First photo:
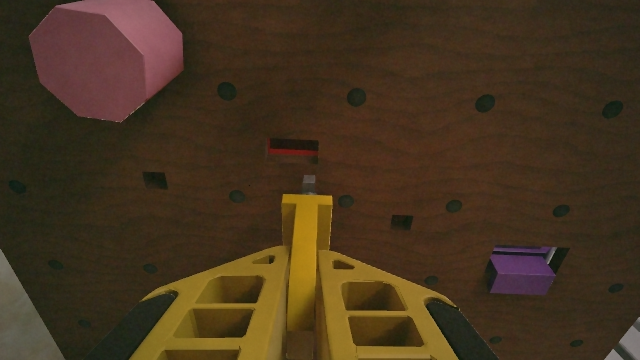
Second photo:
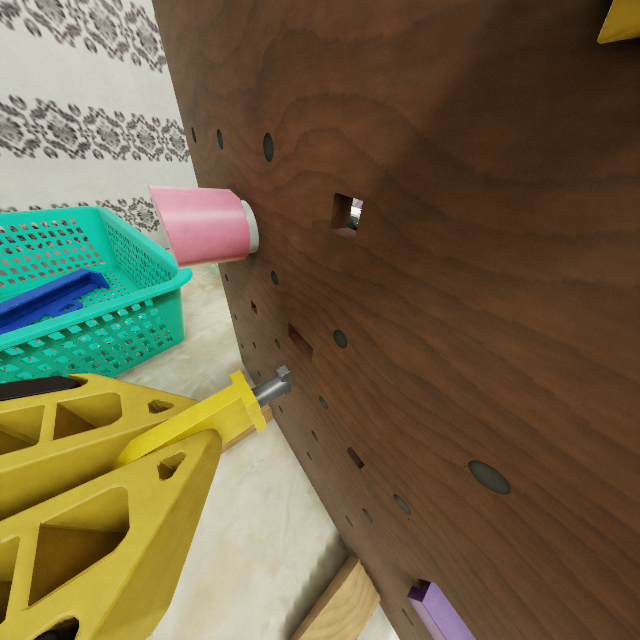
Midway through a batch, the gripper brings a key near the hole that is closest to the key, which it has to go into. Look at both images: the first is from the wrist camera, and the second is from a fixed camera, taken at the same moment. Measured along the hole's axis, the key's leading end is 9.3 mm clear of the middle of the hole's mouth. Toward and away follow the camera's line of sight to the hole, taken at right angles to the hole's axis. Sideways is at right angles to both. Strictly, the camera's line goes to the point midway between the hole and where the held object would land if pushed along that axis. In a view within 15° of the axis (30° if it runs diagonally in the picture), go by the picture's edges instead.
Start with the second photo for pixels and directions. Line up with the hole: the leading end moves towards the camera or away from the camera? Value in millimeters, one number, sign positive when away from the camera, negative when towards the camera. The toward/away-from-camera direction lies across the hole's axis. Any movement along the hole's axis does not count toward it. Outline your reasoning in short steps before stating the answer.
The second photo: leading end at (288, 378), hole at (299, 341)
The first photo: leading end at (308, 193), hole at (291, 151)
Let g be the gap along the axis, d the offset away from the second photo's camera, and s the offset downward in the second photo
s ≈ 11.1 mm
In the second photo it looks 10.5 mm out along the axis: 0.92 g + 0.4 d - 0.03 s = 10.5
In the first photo it looks 13.1 mm out along the axis: 0.49 g + 0.8 d + 0.35 s = 13.1
Solving: g = 9.2 mm, d = 5.9 mm
Answer: -5.9

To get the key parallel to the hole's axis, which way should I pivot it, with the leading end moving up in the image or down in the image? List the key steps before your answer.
Leading end at (288, 378)
30 mm back along its center line: (212, 425)
If it were straight, that would be at (210, 423)
The difference has a component of 3.6 px down in the image
At about 3.05 px/mm, that's 3.6 / 3.05 = 1.2 mm
Its rear end leans asin(1.2 / 30) = 2° that way, so its leading end points up in the image
Answer: Down

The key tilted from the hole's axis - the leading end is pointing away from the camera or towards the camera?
Towards

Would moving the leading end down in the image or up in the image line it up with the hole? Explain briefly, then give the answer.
Leading end at (288, 378), hole at (299, 341)
Gap along the axis ≈ 9.3 mm
Pushed straight in, it lands at (306, 367)
Its miss has a component of 26.1 px down in the image
Scale that way ≈ 2.35 px/mm
Offset = 26.1 / 2.35 = 11.1 mm
Answer: Up
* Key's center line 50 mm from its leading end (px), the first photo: (300, 334)
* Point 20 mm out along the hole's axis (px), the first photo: (286, 184)
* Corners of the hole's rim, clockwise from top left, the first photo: (264, 138), (319, 140), (318, 163), (265, 161)
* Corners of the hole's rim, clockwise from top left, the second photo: (288, 321), (313, 349), (311, 363), (288, 336)
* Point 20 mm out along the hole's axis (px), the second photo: (254, 363)
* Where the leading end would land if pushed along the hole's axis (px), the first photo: (309, 178)
